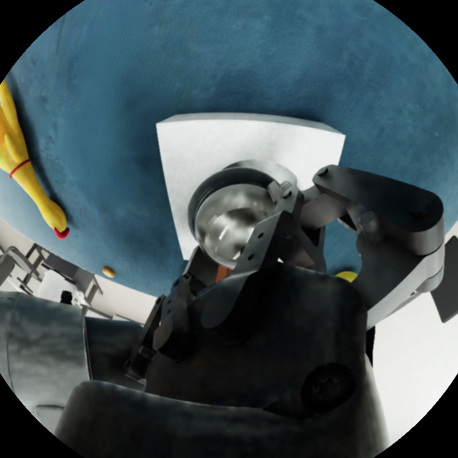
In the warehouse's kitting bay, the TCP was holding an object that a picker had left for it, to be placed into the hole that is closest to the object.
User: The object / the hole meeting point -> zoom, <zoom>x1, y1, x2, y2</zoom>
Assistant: <zoom>130, 110, 370, 350</zoom>
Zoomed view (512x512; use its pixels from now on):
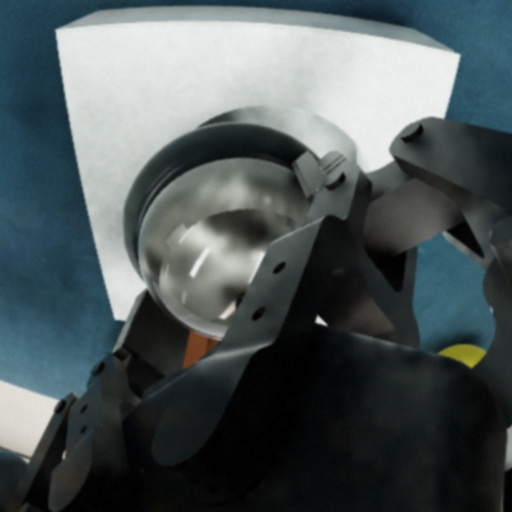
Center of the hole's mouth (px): [267, 209]
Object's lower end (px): [233, 228]
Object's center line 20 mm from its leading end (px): [239, 259]
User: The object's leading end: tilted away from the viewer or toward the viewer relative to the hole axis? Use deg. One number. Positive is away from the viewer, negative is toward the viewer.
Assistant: 8
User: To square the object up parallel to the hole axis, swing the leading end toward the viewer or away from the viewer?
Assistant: Toward
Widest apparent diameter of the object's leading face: 217 px
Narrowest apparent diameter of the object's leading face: 188 px
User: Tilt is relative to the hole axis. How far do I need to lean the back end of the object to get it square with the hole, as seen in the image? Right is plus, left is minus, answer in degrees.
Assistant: -7°
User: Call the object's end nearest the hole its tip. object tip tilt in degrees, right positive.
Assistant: -7
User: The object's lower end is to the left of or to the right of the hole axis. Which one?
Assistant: Left
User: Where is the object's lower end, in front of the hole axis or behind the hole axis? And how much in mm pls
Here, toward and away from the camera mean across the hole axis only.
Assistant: 3.3 mm behind
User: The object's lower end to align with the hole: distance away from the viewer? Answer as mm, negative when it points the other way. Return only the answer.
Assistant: -3.3
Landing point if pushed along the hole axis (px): [234, 215]
